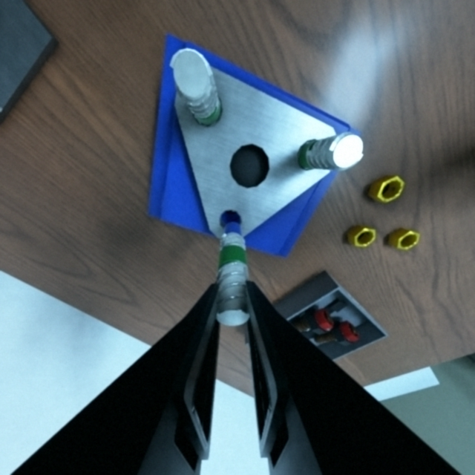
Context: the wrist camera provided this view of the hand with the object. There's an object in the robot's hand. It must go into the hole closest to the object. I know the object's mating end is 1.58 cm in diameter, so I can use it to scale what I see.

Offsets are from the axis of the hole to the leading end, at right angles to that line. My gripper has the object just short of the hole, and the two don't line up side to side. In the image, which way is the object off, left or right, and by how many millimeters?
Right, 2.7 mm
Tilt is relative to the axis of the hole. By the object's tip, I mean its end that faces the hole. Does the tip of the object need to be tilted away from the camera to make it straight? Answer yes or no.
yes
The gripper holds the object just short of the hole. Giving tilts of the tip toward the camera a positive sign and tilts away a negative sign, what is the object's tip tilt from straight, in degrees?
+9°
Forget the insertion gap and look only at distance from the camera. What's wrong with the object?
Too far from the camera.
